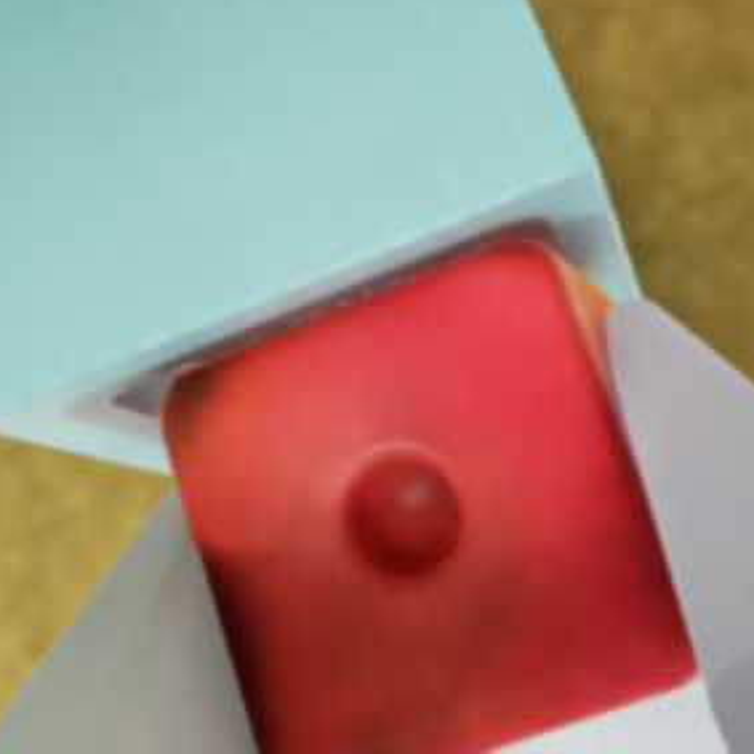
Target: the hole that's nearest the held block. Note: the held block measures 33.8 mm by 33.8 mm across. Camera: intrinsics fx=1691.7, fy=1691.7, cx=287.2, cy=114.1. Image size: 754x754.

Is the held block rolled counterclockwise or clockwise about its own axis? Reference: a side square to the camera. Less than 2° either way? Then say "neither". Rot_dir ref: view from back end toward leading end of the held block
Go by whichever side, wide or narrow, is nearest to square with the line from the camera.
counterclockwise
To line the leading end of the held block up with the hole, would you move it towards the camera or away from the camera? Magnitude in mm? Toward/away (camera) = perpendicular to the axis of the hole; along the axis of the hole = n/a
away, 4.6 mm
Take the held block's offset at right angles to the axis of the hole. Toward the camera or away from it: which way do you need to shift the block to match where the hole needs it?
Away
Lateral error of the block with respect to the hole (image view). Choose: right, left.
Right
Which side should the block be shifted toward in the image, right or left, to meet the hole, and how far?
Left, 4.2 mm
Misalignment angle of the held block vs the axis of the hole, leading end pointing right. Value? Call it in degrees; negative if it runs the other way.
1
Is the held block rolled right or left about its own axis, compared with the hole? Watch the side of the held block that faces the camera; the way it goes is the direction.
left
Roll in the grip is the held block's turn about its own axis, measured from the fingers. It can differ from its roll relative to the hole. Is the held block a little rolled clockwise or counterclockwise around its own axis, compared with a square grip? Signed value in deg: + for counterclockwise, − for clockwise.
5
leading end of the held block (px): (391, 328)
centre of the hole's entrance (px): (347, 350)
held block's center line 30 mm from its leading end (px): (515, 684)
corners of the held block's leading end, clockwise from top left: (139, 379), (529, 219), (607, 284), (286, 412)
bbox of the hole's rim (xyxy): [99, 234, 553, 441]
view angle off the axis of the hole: 78°
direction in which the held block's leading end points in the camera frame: [-0.30, -0.89, 0.35]
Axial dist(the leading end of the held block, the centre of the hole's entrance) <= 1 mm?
yes
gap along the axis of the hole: 0.5 mm
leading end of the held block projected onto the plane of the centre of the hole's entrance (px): (389, 323)
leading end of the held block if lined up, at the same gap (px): (349, 356)
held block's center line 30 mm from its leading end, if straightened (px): (523, 682)
